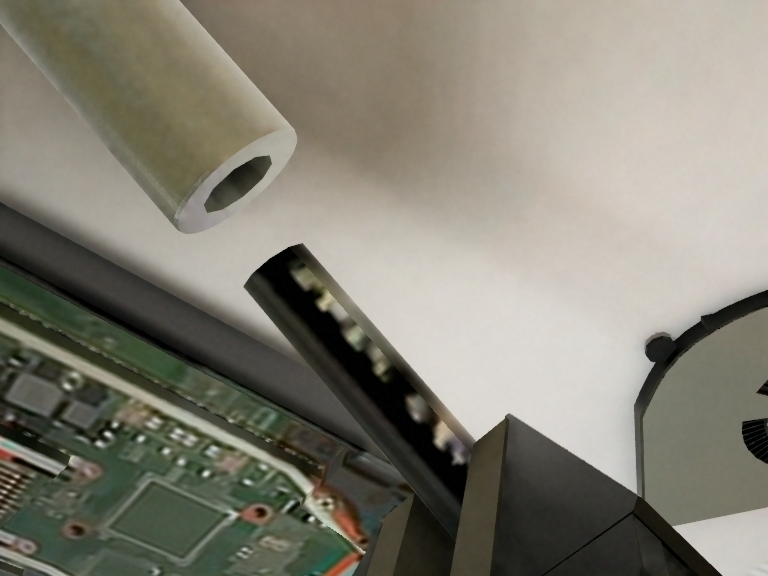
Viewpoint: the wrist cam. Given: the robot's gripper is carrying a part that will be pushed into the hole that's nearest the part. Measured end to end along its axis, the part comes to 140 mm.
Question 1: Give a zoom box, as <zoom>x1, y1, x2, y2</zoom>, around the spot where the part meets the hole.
<zoom>70, 40, 490, 460</zoom>
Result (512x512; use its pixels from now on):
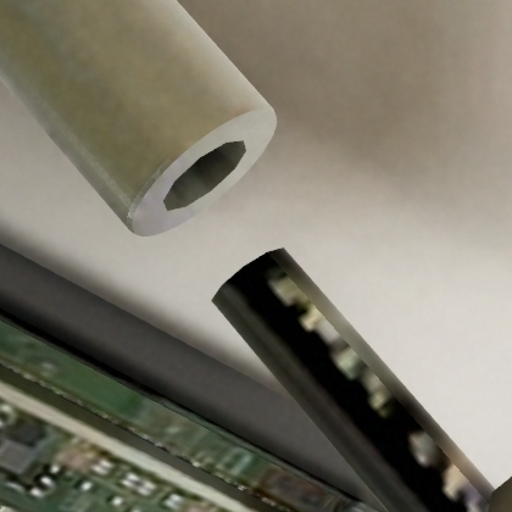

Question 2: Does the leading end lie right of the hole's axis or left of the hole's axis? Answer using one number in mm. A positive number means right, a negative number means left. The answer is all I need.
-3.7

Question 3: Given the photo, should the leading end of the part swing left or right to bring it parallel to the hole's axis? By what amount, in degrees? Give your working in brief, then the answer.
Leading end at [248, 274]
20 mm back along its center line: [367, 412]
If it were straight, that would be at [367, 411]
The difference has a component of 0.8 px left
At about 9.27 px/mm, that's 0.8 / 9.27 = 0.1 mm
Its tail end leans asin(0.1 / 20) = 0° that way
Answer: 0°

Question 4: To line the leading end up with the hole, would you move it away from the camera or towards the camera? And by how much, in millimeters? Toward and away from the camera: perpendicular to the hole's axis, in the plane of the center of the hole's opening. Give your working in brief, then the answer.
Leading end at [248, 274], hole at [206, 174]
Gap along the axis ≈ 10.9 mm
Pushed straight in, it lands at [185, 201]
Its miss has a component of 7.0 px away from the camera
Scale that way ≈ 2.78 px/mm
Offset = 7.0 / 2.78 = 2.5 mm
Answer: towards, 2.5 mm

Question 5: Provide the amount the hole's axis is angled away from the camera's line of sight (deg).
72°

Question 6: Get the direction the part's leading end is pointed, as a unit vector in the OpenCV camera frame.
[-0.66, -0.75, 0.09]
